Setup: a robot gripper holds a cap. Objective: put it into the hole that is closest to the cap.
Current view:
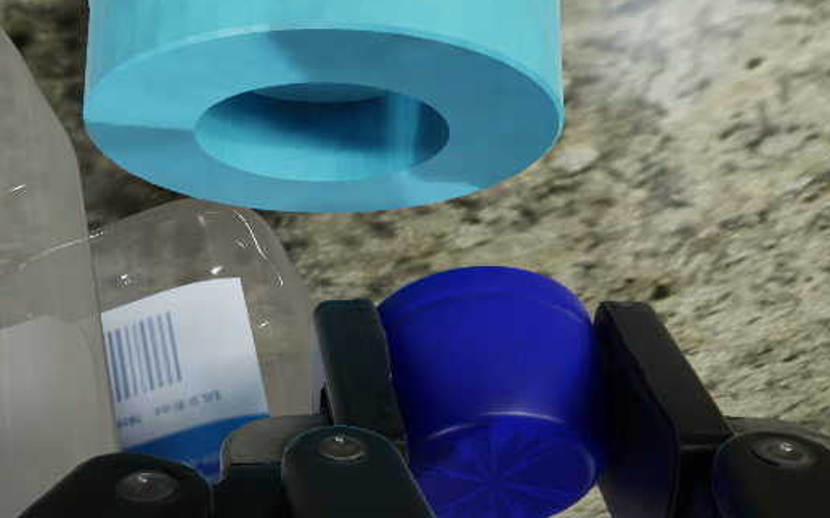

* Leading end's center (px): (471, 334)
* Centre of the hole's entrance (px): (321, 136)
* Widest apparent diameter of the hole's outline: 256 px
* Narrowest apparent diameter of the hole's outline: 98 px
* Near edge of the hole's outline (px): (313, 82)
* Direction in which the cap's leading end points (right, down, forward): [-0.01, -0.77, 0.63]
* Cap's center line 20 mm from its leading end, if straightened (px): (474, 487)
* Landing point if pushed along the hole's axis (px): (467, 118)
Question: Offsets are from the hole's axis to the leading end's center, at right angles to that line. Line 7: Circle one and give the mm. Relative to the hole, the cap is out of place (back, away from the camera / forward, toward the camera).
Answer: Forward, toward the camera, 6 mm
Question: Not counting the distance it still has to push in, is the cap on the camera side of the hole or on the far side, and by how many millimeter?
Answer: On the camera side, 6 mm.
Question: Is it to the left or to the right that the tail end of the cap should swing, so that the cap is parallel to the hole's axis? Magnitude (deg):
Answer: Left, 4°
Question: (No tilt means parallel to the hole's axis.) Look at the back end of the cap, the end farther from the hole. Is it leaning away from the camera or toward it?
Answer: Toward it
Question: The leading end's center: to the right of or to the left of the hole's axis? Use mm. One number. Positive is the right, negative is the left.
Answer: 21
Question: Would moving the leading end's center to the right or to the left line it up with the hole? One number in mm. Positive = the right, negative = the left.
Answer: -21
